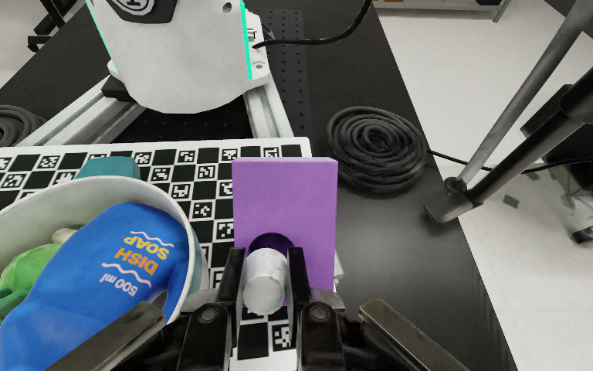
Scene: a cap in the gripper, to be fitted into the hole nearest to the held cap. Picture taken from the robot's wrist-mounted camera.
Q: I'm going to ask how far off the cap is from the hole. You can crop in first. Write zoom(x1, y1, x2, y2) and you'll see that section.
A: zoom(220, 210, 330, 320)
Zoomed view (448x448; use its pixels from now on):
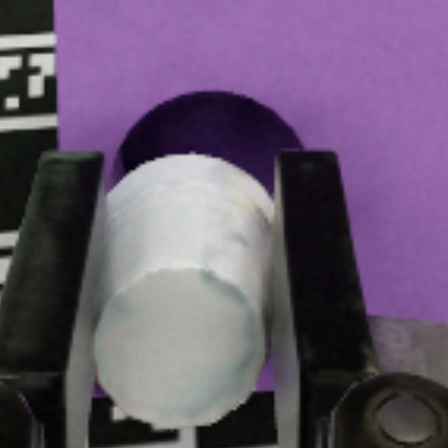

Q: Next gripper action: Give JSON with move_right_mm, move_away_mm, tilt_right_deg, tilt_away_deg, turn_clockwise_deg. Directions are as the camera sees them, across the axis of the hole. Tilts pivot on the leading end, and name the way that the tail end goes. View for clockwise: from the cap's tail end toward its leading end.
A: {"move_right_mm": 2.6, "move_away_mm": -4.3, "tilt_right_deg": 0, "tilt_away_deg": 3, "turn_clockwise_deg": 0}
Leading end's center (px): (187, 246)
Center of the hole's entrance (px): (211, 188)
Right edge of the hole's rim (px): (313, 193)
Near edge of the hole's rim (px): (218, 90)
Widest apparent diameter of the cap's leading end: 197 px
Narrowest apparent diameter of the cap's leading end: 186 px
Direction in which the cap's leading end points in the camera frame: [-0.08, -0.14, 0.99]
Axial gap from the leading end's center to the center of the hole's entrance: 7.9 mm
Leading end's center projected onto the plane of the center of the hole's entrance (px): (189, 217)
